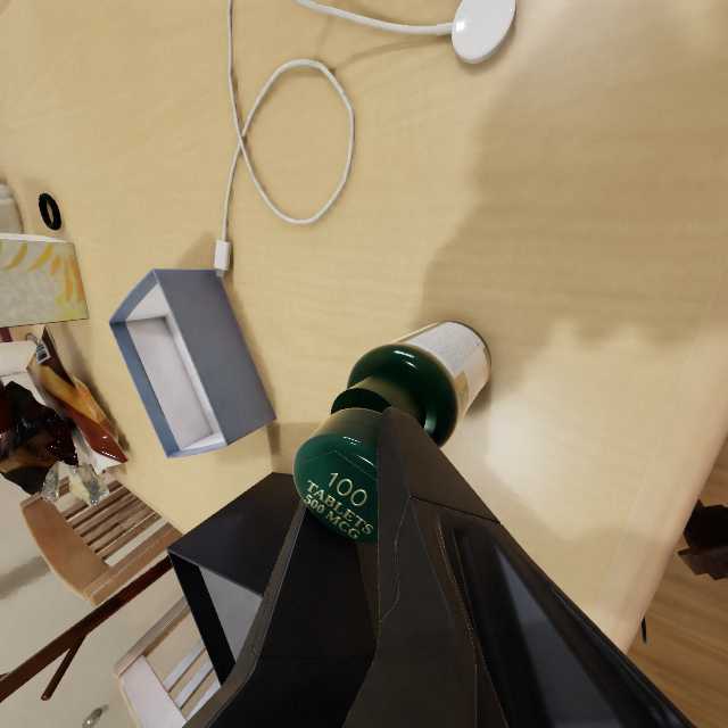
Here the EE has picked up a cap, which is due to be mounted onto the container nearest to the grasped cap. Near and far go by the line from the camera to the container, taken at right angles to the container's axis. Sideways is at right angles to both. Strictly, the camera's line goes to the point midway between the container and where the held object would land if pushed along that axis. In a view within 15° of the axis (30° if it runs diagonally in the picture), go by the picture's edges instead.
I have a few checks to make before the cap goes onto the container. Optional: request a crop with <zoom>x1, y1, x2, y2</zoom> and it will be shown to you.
<zoom>200, 340, 440, 580</zoom>
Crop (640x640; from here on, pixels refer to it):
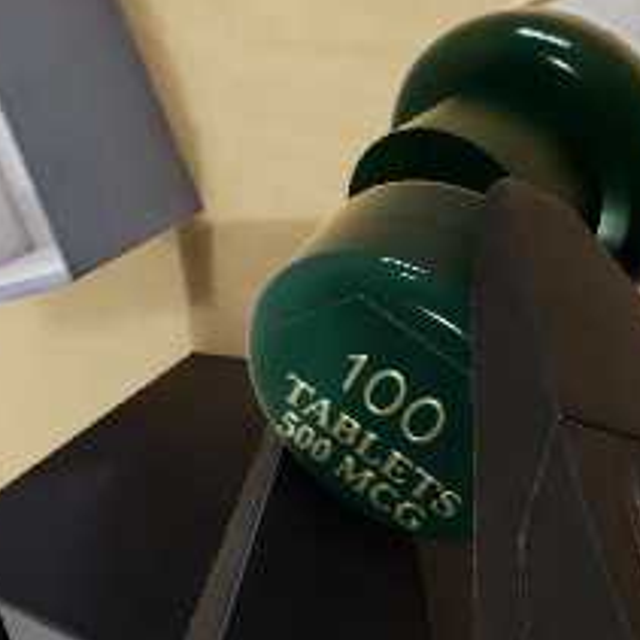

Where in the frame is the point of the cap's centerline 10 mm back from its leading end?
(419, 366)

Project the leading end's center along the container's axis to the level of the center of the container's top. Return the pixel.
(466, 297)

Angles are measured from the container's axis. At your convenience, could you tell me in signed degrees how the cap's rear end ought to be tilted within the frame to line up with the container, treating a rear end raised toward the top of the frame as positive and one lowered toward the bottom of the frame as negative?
+11°

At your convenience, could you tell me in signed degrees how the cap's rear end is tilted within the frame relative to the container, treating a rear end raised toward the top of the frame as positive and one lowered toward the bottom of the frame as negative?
-11°

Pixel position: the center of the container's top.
(439, 238)

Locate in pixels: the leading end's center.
(450, 312)

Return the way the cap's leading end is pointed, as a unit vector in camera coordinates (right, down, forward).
[0.38, -0.37, 0.85]

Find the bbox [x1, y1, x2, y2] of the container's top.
[347, 128, 547, 344]

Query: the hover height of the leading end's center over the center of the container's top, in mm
4.2
